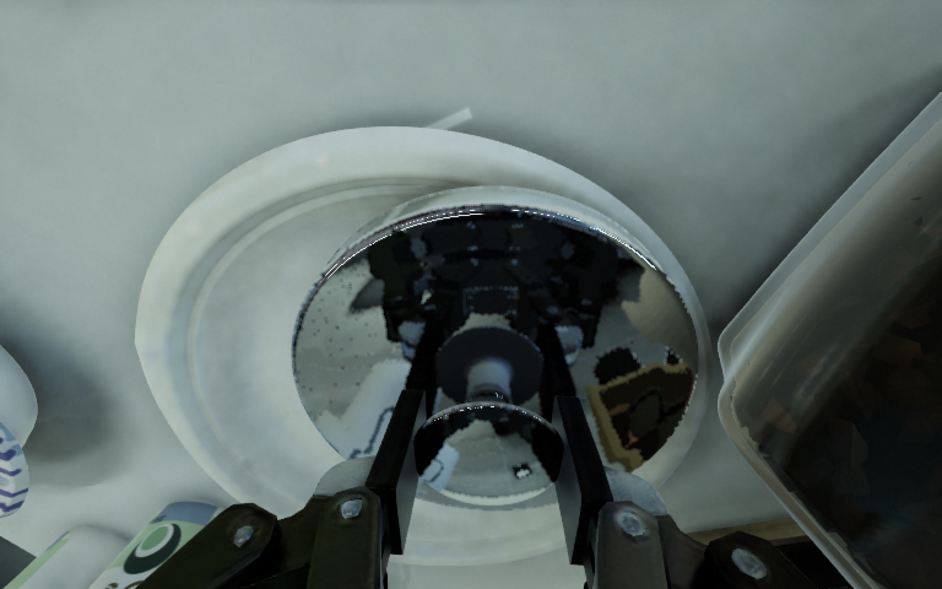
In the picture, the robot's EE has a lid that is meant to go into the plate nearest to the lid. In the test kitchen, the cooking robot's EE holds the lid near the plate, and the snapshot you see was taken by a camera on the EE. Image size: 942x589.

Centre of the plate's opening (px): (424, 425)
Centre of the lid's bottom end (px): (489, 367)
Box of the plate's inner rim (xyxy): [173, 175, 677, 556]
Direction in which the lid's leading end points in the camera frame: [0.05, -0.51, 0.86]
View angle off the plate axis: 49.3°
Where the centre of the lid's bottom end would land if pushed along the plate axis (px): (489, 361)
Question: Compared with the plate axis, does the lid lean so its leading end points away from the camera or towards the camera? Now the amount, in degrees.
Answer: Towards, 1.1°
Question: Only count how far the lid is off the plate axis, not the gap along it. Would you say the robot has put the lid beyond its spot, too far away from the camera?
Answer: No
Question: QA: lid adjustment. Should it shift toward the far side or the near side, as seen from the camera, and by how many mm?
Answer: Far side, 37.3 mm
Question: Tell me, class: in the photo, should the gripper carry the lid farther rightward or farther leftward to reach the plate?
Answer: It should carry it farther leftward.
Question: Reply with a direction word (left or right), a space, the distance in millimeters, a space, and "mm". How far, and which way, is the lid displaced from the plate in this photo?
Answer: right 22.2 mm
